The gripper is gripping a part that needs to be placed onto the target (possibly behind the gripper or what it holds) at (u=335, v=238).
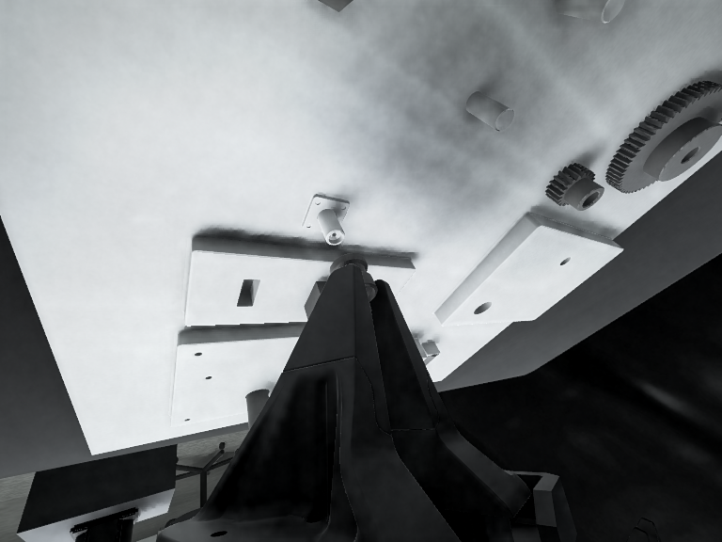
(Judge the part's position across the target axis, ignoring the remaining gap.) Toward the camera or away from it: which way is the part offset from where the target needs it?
Away

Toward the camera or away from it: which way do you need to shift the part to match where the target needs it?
Toward

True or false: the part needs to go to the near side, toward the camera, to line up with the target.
True
